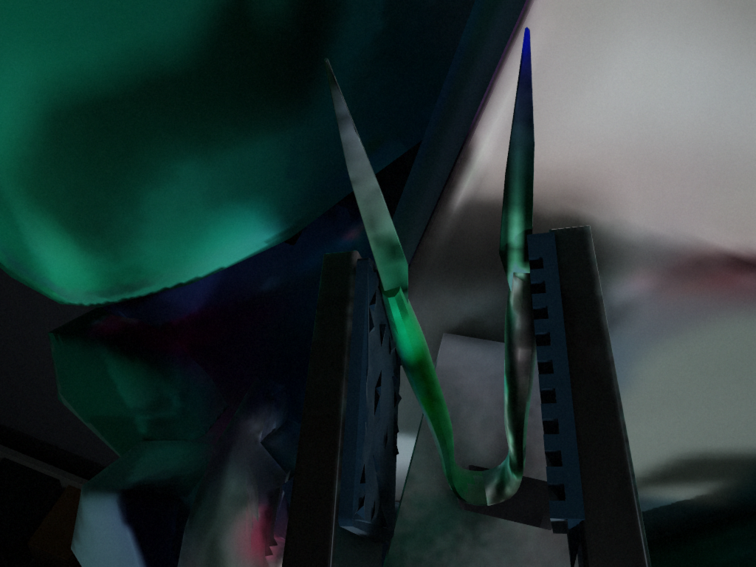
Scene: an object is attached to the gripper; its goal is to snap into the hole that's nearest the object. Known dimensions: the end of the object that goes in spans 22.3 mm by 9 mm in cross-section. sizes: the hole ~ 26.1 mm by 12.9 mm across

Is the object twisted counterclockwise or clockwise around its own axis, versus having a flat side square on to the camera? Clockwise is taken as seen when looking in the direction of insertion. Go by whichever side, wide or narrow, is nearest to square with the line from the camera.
counterclockwise
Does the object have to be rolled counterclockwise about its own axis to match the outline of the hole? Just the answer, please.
no
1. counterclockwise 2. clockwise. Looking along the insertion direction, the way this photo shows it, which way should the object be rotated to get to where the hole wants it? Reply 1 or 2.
2
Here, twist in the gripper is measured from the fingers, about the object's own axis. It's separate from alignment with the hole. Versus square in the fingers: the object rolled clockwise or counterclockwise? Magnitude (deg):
counterclockwise, 9°
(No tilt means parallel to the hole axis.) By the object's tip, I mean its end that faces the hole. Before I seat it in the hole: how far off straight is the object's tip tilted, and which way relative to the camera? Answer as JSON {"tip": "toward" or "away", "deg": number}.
{"tip": "away", "deg": 3}
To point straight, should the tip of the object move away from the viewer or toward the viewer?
toward
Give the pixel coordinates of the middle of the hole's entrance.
[508, 495]
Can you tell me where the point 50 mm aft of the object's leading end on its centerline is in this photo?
[469, 369]
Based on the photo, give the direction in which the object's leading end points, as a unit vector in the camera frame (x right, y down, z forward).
[0.19, 0.72, 0.67]
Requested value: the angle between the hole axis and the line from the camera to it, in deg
28°
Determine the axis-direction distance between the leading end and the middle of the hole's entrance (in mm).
1.9 mm
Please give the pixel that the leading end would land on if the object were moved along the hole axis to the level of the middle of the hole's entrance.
[485, 494]
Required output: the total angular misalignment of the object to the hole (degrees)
8°
